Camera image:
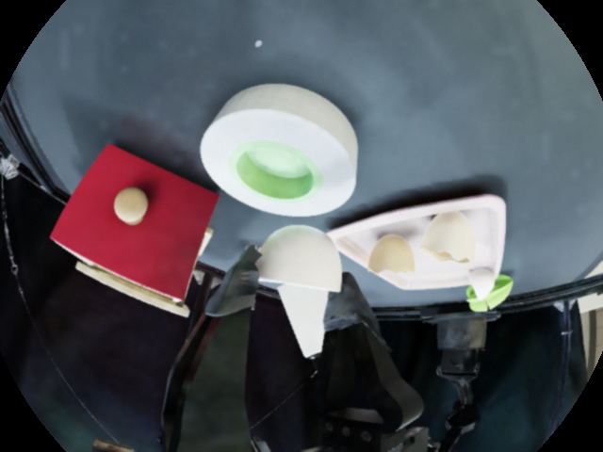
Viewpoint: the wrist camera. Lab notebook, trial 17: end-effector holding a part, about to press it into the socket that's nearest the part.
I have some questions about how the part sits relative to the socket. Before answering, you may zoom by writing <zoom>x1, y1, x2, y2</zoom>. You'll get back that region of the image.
<zoom>210, 80, 460, 330</zoom>
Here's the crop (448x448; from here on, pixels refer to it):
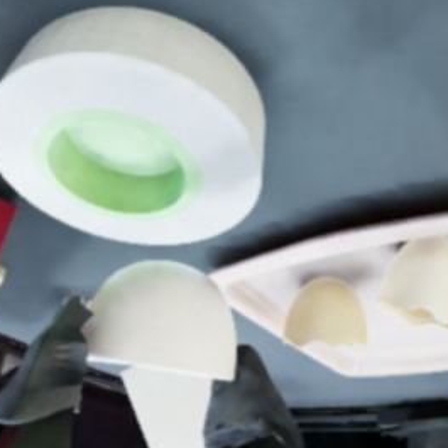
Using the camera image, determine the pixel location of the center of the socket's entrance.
(114, 173)
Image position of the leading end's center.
(171, 265)
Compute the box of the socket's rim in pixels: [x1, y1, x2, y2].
[46, 121, 185, 213]
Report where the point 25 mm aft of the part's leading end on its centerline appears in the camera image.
(154, 362)
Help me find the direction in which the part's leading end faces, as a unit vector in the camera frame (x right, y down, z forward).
[0.17, -0.95, 0.27]
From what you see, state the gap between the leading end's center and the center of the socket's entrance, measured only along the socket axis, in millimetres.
23.7 mm
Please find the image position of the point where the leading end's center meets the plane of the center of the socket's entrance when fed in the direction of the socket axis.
(186, 191)
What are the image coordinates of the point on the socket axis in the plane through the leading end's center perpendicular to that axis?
(91, 245)
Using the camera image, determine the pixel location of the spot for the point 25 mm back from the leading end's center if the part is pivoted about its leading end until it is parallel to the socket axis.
(152, 360)
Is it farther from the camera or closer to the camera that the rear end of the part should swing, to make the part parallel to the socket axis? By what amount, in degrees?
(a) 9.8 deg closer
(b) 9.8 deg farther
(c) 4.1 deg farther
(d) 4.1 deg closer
a
